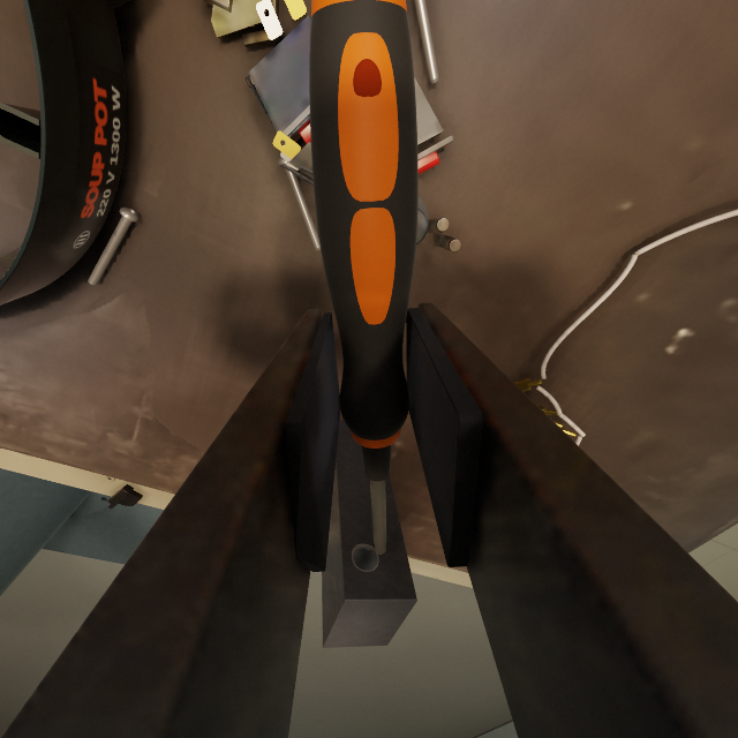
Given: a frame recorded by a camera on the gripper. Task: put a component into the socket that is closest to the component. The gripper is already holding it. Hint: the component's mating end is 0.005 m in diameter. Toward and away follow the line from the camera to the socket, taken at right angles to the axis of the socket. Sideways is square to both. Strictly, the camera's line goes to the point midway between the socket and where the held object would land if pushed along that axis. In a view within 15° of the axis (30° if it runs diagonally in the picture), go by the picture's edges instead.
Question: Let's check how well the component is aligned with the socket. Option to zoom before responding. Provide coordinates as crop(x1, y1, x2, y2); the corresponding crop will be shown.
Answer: crop(330, 500, 450, 620)
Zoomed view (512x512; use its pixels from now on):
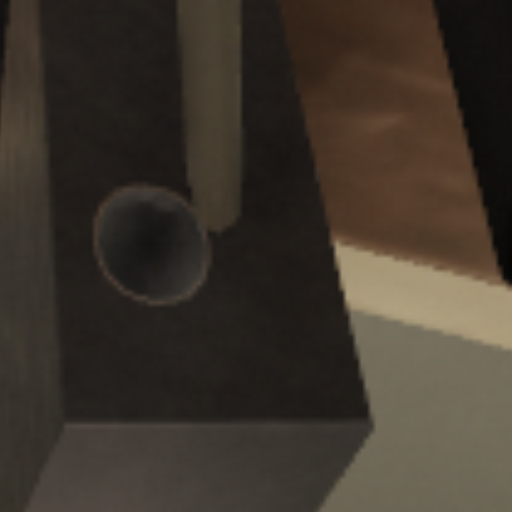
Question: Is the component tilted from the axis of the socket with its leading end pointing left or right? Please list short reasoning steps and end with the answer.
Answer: Leading end at (217, 226)
20 mm back along its center line: (211, 92)
If it were straight, that would be at (283, 93)
The difference has a component of 65.2 px left
At about 12.14 px/mm, that's 65.2 / 12.14 = 5.4 mm
Its rear end leans asin(5.4 / 20) = 16° that way, so its leading end points right
So: right
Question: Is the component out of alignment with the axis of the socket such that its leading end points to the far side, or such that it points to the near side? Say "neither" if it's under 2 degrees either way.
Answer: far side
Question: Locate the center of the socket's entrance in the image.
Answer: (151, 242)
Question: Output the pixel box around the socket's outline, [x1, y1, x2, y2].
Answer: [97, 188, 205, 299]
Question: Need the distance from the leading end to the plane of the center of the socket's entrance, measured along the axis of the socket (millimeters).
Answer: 4.1 mm
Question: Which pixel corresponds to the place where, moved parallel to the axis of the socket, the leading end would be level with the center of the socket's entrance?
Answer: (204, 251)
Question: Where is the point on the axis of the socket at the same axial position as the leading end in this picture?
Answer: (163, 217)
